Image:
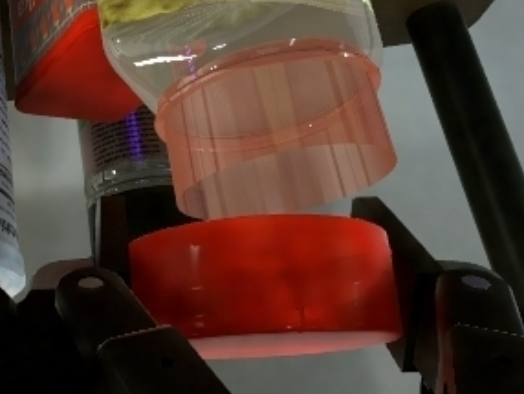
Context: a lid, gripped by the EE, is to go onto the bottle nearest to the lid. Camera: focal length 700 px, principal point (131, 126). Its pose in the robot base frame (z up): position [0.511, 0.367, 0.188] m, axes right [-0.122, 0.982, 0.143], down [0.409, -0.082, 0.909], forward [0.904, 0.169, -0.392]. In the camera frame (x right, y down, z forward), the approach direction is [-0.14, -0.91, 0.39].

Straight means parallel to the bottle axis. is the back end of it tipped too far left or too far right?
left

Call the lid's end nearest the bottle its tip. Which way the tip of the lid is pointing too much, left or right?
It points too much to the right.
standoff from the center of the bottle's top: 30.9 mm
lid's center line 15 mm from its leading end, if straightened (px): (265, 320)

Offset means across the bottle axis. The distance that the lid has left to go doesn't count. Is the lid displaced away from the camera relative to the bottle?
No

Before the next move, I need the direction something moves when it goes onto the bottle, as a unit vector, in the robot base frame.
[0.00, 0.00, -1.00]
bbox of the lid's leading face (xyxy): [121, 213, 386, 273]
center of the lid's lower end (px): (250, 248)
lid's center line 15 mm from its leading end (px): (258, 321)

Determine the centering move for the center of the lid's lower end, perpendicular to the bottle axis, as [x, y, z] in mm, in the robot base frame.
[-0.8, 10.5, 0.0]
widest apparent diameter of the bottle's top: 233 px
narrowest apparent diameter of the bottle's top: 87 px
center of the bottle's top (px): (266, 111)
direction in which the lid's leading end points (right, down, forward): [-0.04, -0.92, 0.38]
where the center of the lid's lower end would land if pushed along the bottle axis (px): (222, 116)

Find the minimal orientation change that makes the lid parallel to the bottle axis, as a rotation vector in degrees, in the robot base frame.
[-6, -1, 0]

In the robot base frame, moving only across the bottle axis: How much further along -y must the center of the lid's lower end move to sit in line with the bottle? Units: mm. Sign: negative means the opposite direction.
-10.5
